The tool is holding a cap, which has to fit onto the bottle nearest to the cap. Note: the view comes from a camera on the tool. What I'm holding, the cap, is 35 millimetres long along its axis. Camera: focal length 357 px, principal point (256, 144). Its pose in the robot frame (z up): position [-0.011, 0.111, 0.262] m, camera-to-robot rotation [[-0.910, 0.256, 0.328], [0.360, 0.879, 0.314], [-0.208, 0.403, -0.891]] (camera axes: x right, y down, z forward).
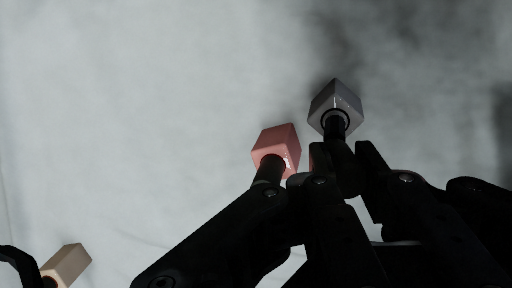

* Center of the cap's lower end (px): (333, 154)
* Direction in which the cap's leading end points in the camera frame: [0.04, -0.30, 0.95]
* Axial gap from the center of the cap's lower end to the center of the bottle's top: 15.6 mm
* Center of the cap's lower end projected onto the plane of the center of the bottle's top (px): (334, 142)
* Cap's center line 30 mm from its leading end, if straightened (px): (332, 183)

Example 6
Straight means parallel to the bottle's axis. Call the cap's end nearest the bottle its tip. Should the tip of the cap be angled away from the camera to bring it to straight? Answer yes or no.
no

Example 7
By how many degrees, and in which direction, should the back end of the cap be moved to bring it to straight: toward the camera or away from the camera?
6°, away from the camera

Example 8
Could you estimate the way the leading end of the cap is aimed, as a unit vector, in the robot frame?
[0.20, 0.04, -0.98]

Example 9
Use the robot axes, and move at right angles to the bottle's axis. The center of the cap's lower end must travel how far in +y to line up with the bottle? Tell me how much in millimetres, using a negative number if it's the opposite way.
0.1

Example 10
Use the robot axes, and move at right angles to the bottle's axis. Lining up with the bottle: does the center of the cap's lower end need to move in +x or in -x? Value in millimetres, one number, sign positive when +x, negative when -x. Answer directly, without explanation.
-0.1

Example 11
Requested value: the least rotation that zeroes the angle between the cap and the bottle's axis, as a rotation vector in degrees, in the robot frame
[-3, 12, 0]

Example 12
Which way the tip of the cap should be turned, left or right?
It should be turned to the right.

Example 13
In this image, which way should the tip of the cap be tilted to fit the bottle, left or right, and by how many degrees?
Right, 10 degrees

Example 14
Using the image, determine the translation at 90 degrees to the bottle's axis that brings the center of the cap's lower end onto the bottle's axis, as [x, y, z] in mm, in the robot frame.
[-0.1, 0.1, 0.0]
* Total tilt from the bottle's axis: 12 deg
